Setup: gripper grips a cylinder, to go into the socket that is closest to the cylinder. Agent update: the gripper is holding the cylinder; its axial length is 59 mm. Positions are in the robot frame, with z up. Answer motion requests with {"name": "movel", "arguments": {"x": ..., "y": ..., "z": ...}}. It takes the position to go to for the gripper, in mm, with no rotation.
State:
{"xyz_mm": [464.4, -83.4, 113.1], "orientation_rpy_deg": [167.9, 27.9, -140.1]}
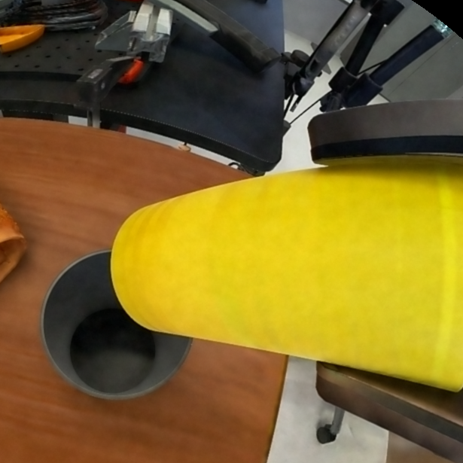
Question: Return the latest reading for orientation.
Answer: [167.9, 27.9, -140.1]
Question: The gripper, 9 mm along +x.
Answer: {"name": "movel", "arguments": {"x": 473.4, "y": -83.4, "z": 113.1}}
